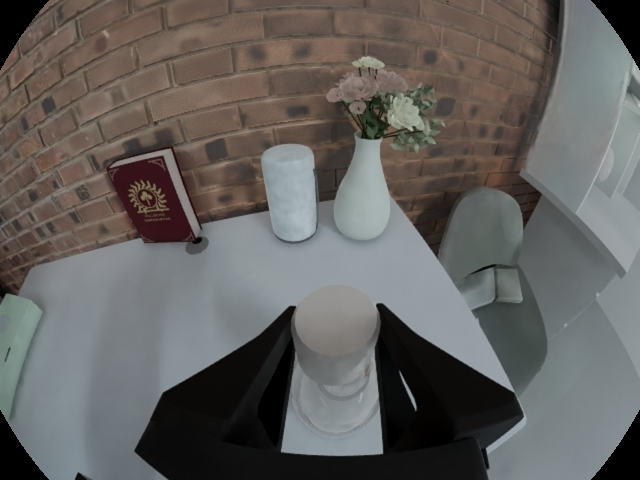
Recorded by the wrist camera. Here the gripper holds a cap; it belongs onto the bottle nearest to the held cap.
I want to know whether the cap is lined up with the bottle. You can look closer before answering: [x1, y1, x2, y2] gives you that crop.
[270, 280, 410, 420]
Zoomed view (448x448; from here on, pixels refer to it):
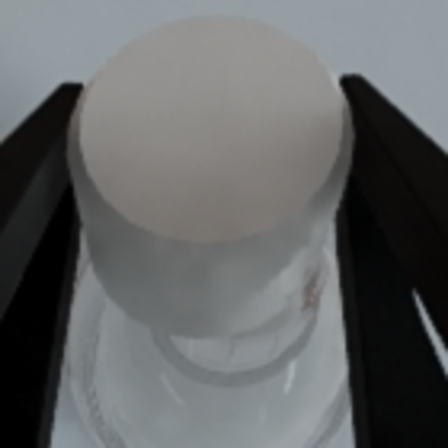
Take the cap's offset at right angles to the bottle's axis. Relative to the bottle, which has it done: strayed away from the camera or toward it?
toward
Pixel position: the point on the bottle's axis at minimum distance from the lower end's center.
[255, 205]
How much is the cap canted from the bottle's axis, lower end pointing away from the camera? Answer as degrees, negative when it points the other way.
-5
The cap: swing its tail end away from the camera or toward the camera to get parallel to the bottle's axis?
toward
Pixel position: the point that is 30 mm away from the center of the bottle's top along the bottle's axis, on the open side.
[255, 204]
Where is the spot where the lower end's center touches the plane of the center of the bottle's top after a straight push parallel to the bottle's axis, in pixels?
[202, 278]
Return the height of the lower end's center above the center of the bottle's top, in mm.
29.8 mm
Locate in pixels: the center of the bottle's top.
[242, 264]
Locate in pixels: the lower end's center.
[206, 223]
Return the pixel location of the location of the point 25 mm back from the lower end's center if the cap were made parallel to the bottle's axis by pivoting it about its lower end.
[212, 152]
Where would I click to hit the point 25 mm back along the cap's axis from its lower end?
[210, 138]
